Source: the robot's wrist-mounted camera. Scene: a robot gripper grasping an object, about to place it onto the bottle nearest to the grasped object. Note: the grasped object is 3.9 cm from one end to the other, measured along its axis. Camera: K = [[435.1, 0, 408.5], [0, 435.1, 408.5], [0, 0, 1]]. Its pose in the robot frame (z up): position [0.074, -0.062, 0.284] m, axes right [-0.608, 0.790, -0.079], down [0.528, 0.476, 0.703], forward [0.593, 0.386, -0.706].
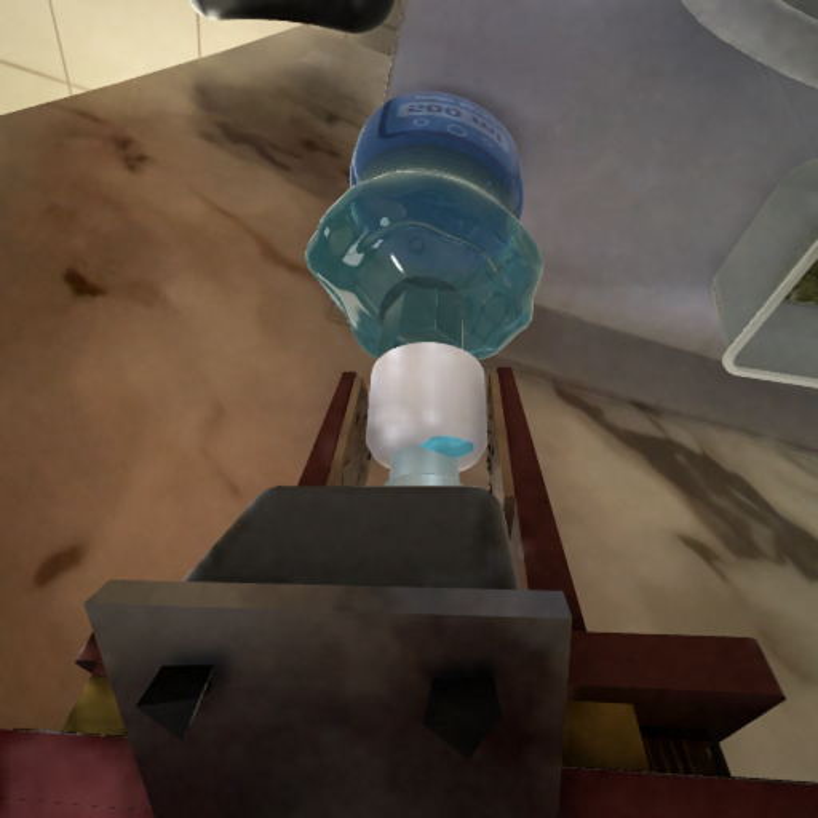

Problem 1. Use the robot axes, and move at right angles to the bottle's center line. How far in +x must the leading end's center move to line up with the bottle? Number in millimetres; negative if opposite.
1.4

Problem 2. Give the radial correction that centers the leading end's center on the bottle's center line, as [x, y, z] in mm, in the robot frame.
[1.4, -1.6, 0.0]

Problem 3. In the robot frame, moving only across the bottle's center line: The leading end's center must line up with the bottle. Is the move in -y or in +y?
-y

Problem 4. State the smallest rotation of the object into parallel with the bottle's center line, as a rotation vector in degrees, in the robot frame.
[10, -9, 0]

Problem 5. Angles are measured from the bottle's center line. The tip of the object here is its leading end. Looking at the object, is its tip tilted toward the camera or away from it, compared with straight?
toward

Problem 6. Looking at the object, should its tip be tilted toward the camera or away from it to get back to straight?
away

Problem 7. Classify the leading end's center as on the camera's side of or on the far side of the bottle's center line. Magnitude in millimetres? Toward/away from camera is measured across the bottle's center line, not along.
0.2 mm to the camera's side

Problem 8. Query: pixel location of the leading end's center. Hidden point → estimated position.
(427, 379)

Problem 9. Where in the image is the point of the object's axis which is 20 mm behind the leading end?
(426, 443)

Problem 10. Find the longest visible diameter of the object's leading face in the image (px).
113

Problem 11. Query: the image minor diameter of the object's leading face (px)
66

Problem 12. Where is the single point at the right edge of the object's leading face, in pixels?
(483, 381)

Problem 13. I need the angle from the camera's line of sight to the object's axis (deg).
54

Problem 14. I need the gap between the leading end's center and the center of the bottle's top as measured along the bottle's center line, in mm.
7.5

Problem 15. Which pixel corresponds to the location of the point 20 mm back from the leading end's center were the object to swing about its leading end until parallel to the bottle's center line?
(423, 432)

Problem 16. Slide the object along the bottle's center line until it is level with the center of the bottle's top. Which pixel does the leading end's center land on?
(428, 362)
